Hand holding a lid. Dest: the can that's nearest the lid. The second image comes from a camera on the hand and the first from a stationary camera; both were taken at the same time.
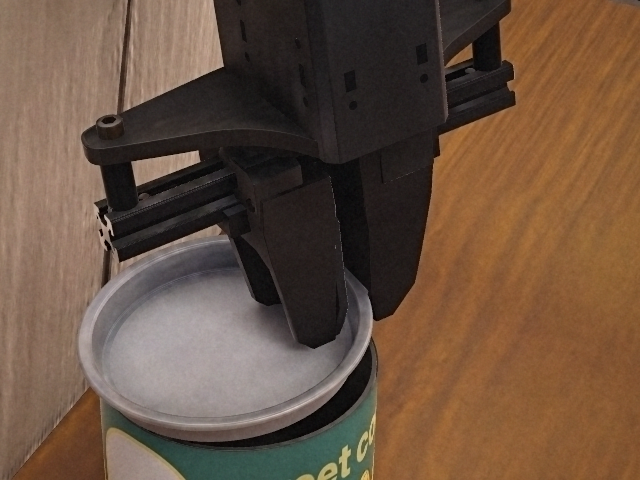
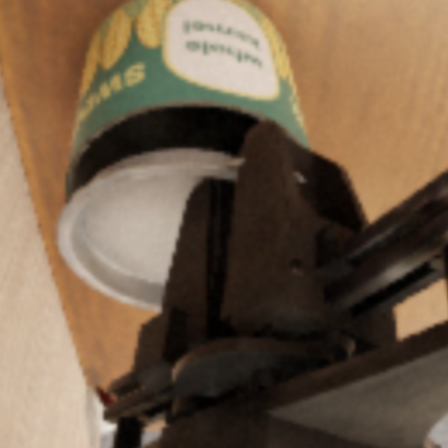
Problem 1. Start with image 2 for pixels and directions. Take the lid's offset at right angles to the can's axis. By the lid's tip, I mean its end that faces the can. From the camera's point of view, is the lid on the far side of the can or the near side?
The far side

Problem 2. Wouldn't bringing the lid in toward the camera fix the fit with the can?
Yes

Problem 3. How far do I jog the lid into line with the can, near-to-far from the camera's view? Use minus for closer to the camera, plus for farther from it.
-4.6 mm

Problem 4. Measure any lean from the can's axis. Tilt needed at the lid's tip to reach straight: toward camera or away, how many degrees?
Away, 4°

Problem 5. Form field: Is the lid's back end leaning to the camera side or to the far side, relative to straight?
The back end leans 4° to the far side.

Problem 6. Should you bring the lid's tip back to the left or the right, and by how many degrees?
The left, 4°

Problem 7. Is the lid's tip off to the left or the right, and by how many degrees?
The right, 4°

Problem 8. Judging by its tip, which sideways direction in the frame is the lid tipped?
Right
